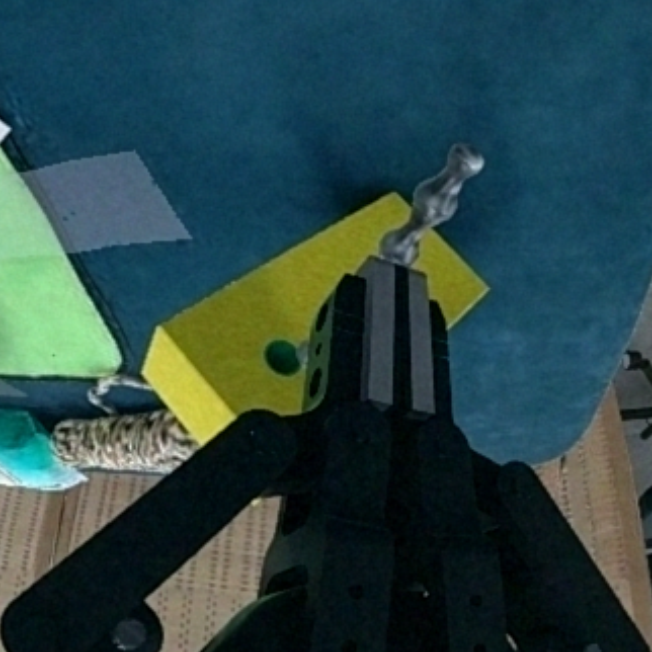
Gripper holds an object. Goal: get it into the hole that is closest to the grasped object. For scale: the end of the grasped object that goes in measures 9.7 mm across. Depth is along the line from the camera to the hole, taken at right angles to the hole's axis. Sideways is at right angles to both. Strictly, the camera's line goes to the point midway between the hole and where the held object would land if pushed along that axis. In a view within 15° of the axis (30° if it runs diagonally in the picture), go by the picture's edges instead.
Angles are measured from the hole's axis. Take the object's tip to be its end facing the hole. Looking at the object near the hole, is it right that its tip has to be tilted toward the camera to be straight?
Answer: No

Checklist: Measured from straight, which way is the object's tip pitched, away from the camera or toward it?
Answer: The tip is pitched 2° toward the camera.
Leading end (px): [310, 357]
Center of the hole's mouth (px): [283, 357]
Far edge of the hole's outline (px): [292, 346]
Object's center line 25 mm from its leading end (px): [347, 311]
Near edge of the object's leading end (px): [302, 367]
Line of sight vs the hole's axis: 35°
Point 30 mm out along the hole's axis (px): [322, 305]
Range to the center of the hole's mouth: 18.5 cm
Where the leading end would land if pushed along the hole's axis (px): [302, 367]
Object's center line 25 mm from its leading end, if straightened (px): [346, 313]
